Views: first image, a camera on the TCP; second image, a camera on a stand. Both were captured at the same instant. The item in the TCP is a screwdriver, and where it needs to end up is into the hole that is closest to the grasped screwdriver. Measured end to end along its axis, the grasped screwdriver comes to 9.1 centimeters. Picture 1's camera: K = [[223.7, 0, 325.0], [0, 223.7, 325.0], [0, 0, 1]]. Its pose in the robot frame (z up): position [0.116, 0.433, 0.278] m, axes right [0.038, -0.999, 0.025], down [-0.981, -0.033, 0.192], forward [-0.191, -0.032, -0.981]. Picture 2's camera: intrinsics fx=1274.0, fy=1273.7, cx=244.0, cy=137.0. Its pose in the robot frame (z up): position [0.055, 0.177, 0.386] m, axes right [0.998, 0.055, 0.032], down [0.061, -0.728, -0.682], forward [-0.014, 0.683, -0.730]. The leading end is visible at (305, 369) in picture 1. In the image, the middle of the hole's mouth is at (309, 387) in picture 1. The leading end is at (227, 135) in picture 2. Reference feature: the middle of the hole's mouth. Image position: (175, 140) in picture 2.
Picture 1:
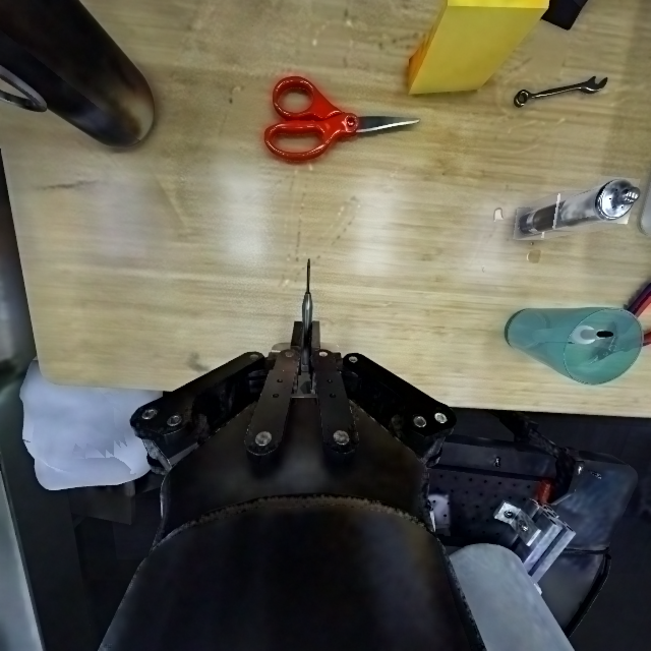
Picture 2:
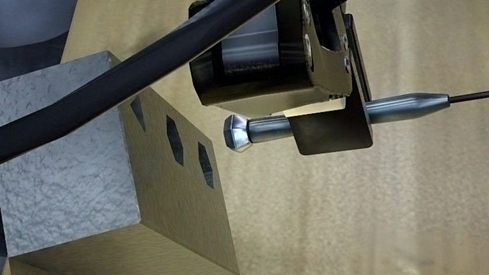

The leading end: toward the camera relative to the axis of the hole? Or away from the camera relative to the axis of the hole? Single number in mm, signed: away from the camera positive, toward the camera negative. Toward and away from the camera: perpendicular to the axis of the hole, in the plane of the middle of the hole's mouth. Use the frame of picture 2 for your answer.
5.0
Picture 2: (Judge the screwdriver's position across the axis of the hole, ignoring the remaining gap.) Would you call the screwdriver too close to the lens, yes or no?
No
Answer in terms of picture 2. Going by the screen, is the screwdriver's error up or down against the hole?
The error is down on the screen.
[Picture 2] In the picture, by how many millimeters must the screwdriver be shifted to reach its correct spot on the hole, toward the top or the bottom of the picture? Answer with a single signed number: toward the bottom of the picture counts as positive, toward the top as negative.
-2.6 mm
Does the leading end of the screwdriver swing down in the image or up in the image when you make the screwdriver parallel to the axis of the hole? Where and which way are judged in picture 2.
Down
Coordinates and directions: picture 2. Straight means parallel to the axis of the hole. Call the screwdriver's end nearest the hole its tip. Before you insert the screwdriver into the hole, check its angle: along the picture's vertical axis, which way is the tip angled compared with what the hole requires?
Up
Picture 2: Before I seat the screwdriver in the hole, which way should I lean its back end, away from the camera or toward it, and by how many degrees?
Away from the camera, by 5 degrees.
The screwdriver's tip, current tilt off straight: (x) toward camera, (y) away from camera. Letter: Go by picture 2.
y
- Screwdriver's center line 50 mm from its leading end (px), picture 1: (307, 316)
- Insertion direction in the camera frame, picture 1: [0.08, 0.85, 0.51]
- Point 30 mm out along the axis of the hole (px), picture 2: (269, 114)
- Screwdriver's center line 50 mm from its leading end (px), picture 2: (388, 110)
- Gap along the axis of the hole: 15.0 mm
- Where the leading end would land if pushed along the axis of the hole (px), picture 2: (180, 148)
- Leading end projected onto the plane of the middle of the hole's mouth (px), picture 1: (307, 382)
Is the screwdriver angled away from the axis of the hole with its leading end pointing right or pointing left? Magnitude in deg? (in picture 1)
Left, 8°
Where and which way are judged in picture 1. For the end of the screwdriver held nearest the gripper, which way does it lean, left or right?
right
